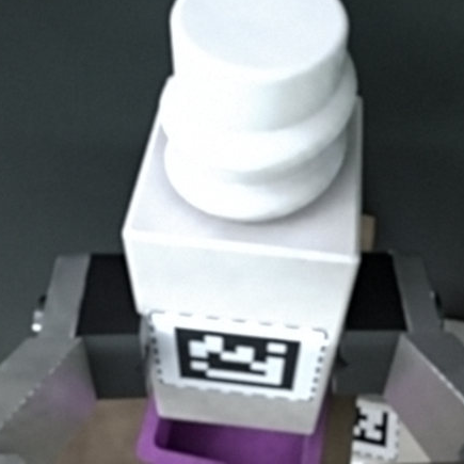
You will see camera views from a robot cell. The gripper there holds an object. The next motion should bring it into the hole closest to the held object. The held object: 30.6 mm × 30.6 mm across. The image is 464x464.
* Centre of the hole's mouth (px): [242, 386]
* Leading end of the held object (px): [245, 351]
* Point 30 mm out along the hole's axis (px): [245, 330]
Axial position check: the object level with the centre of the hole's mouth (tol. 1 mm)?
No
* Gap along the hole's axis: 19.2 mm
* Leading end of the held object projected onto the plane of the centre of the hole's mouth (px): [243, 385]
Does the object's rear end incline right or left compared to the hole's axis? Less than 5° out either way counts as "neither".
neither
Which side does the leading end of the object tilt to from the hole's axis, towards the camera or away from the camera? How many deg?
2° towards
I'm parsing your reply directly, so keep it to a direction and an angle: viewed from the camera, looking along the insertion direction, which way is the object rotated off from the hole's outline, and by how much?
counterclockwise 5°
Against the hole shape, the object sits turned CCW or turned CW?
CCW
